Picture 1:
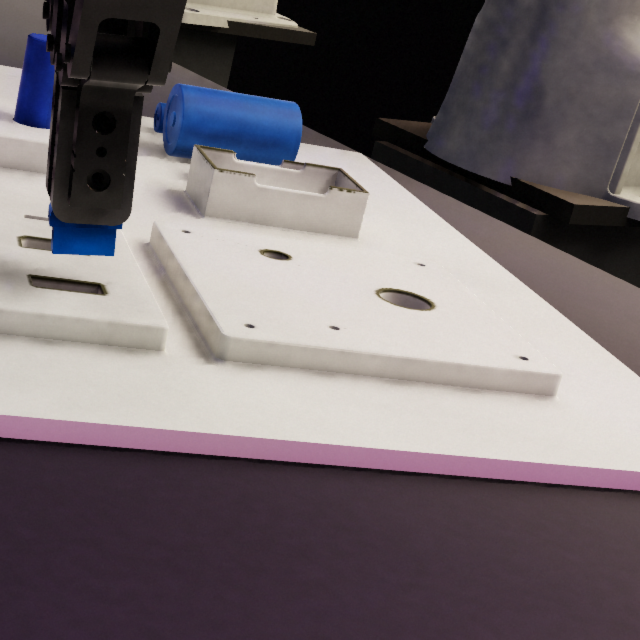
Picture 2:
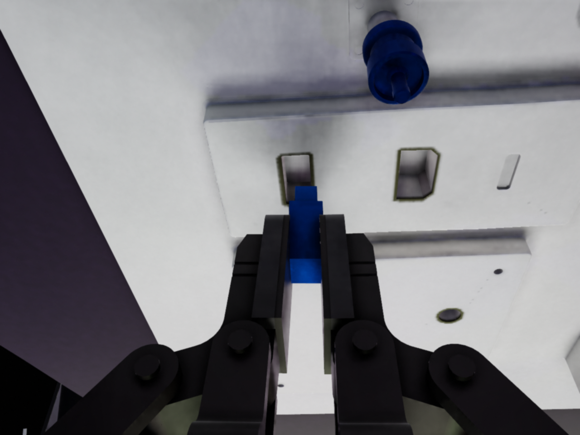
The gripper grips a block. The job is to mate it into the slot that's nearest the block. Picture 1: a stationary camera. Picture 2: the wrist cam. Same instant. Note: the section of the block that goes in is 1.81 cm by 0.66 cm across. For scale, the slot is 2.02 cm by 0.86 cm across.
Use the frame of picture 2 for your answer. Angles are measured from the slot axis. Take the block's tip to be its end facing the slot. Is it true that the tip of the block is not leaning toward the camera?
Yes

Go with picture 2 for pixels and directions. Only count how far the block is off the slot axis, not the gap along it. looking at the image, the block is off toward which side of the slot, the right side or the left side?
the right side

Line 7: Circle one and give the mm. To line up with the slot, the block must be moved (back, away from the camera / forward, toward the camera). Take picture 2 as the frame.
Forward, toward the camera, 2.9 mm
